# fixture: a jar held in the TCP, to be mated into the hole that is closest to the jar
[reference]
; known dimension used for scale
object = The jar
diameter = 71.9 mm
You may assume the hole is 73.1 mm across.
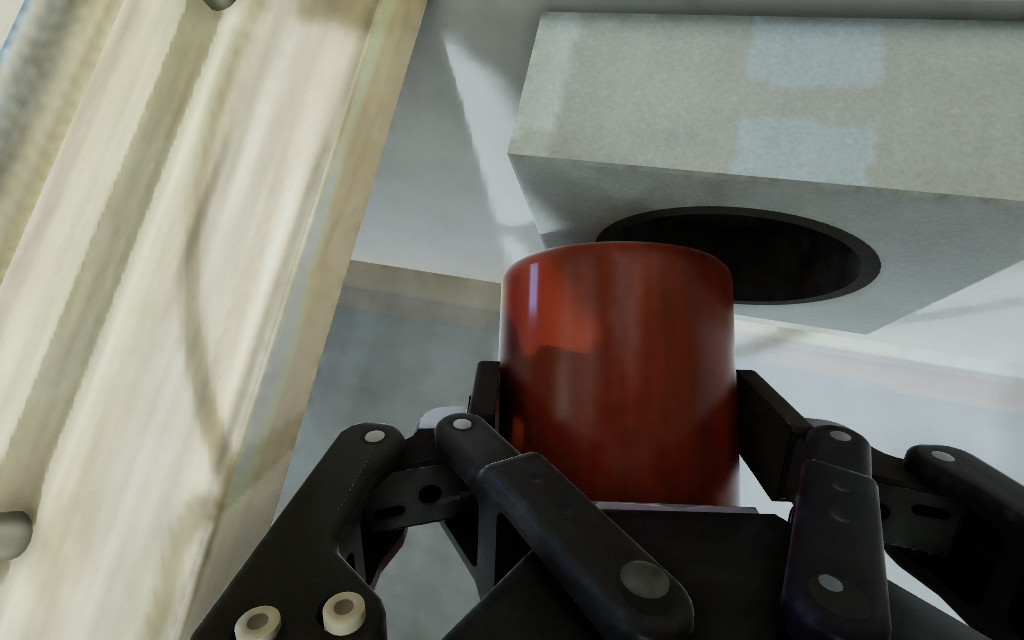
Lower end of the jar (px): (612, 272)
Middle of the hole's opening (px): (723, 265)
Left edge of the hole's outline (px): (607, 250)
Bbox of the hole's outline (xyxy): [607, 213, 861, 301]
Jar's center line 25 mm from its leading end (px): (612, 348)
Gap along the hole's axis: 8.1 mm
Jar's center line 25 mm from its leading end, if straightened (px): (598, 346)
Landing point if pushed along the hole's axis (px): (616, 249)
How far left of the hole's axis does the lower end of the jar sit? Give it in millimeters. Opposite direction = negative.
33.5
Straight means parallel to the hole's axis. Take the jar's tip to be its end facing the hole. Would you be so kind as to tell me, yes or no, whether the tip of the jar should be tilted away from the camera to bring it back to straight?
Yes
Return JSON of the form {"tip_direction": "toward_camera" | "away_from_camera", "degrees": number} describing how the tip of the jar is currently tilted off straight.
{"tip_direction": "toward_camera", "degrees": 4}
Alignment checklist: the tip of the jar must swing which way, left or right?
right
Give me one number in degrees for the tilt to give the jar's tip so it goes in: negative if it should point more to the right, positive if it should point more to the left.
-10°
